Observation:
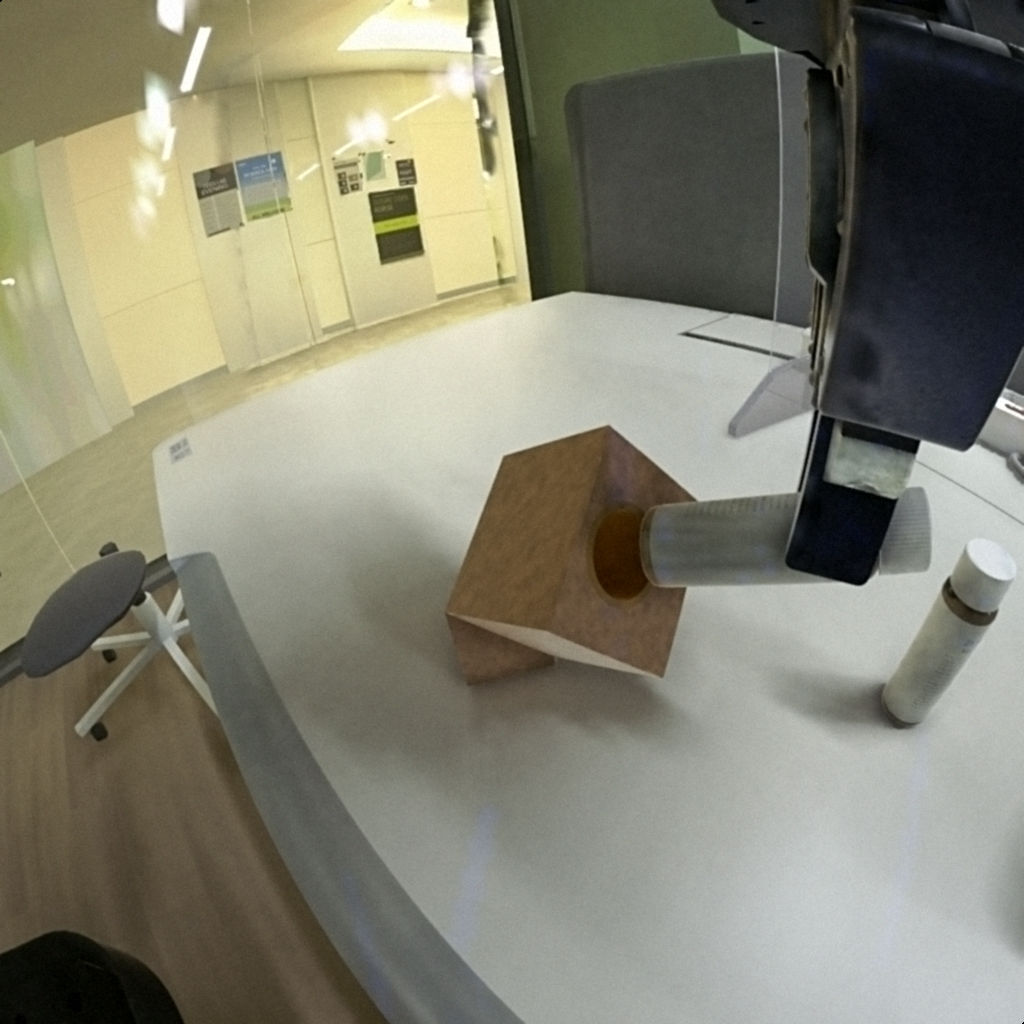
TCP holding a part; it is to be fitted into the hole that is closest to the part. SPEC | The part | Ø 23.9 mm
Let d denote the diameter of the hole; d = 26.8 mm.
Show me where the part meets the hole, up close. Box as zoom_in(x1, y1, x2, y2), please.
zoom_in(520, 310, 990, 780)
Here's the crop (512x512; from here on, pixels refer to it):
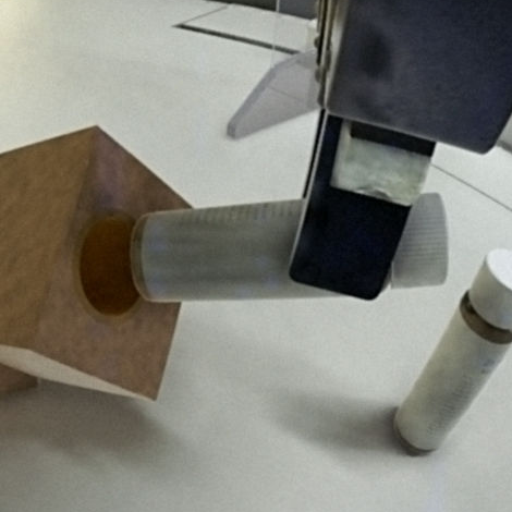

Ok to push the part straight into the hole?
No. Swing the part's tail end 16° closer to the camera, pivoting on its leading end. Shift the part 2 mm down in the image and 6 mm closer to the camera. Then slide it straight in.
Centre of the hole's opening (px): (114, 266)
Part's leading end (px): (146, 257)
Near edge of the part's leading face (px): (128, 257)
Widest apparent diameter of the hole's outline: 99 px
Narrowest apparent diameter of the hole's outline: 66 px
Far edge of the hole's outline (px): (145, 265)
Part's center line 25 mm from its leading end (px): (235, 252)
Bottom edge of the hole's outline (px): (115, 316)
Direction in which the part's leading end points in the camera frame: [-0.77, 0.08, 0.63]
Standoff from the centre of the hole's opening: 6 mm
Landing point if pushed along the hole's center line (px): (128, 258)
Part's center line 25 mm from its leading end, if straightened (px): (225, 253)
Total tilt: 16°
